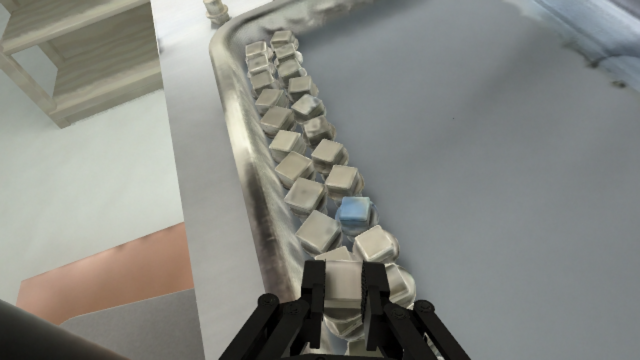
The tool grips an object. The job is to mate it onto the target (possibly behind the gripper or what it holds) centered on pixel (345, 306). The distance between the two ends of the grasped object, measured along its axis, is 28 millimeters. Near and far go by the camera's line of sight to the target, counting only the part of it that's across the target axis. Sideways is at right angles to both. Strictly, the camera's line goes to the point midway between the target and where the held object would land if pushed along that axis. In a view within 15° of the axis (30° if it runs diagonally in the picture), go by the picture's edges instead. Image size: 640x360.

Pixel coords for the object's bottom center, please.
(339, 303)
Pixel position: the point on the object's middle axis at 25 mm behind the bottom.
(342, 282)
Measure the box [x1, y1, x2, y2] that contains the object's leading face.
[318, 283, 360, 324]
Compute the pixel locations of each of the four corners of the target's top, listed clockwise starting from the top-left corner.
(317, 301), (350, 278), (374, 310), (339, 335)
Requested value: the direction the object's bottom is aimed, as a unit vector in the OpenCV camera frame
[-0.01, 0.60, 0.80]
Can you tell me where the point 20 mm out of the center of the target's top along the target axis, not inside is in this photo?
(338, 290)
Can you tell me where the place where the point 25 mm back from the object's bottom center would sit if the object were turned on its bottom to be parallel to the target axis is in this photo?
(329, 281)
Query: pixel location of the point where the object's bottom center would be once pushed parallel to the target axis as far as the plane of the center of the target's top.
(345, 314)
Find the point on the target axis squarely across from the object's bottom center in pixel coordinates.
(340, 294)
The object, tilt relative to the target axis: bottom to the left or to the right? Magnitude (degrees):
left, 11°
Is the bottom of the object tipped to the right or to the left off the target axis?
left
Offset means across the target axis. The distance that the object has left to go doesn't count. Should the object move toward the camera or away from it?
away
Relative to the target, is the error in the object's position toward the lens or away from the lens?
Toward the lens
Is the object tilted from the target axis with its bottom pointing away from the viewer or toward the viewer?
away
